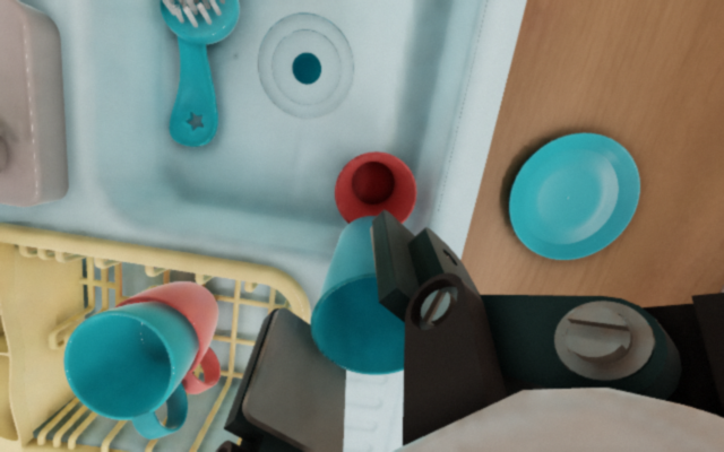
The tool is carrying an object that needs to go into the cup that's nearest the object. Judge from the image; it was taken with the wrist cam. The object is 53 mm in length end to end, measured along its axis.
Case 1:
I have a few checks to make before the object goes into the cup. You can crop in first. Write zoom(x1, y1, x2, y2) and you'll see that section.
zoom(260, 130, 520, 390)
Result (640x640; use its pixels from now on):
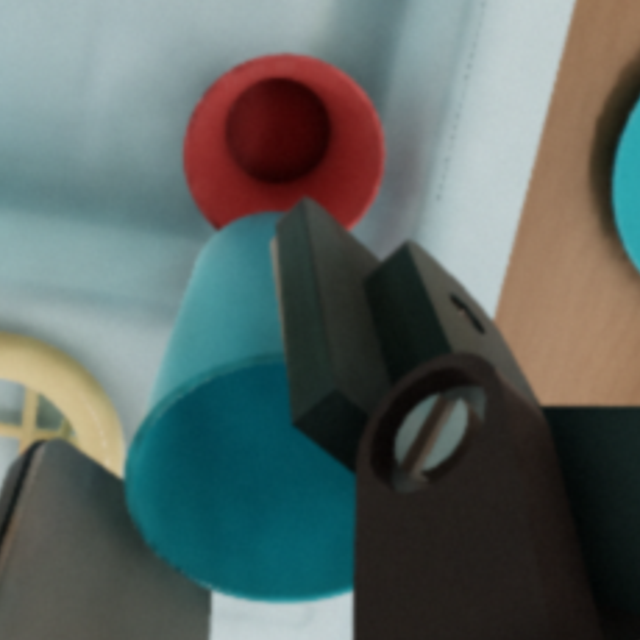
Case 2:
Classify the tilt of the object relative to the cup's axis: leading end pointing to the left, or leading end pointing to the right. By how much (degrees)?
1° left
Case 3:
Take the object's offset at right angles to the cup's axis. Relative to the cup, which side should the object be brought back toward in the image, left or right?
Right
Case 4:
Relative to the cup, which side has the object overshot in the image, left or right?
Left
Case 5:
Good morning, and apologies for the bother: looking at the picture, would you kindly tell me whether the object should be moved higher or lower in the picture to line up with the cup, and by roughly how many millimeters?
Higher, by 21.7 mm
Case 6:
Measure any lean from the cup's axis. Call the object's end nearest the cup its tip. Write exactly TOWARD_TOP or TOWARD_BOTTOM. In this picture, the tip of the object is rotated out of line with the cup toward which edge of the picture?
TOWARD_TOP
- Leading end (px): (274, 285)
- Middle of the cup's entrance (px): (284, 157)
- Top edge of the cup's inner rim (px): (285, 59)
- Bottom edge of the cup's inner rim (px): (283, 250)
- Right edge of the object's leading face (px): (356, 285)
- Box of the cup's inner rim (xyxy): [189, 60, 378, 249]
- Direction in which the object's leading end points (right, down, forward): [0.00, -0.43, 0.90]
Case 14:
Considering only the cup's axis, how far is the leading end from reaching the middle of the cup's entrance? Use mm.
Unclear when looking along the axis: about 14 to 31 mm. A look from the side would help.
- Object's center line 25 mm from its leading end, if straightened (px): (277, 332)
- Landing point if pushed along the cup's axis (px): (272, 259)
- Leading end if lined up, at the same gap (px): (287, 171)
